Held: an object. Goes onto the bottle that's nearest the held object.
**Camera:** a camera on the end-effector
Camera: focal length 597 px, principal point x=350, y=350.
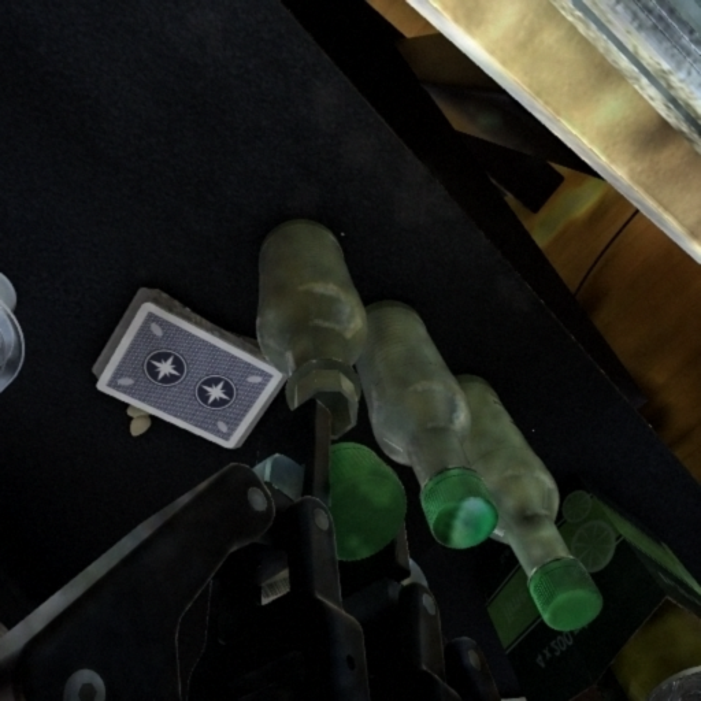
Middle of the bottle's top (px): x=327, y=413
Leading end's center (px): x=339, y=486
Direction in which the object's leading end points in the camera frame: [-0.37, -0.28, 0.89]

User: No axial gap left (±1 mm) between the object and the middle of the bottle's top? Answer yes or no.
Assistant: No
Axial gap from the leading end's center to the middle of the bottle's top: 36.8 mm
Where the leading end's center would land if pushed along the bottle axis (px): x=327, y=413
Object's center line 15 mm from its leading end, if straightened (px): x=346, y=525

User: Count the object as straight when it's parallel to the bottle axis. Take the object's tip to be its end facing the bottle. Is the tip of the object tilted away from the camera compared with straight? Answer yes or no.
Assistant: yes

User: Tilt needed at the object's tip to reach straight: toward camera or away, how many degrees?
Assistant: Toward, 7°

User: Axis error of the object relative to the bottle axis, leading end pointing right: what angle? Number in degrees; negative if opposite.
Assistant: -15
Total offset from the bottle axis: 0.1 mm
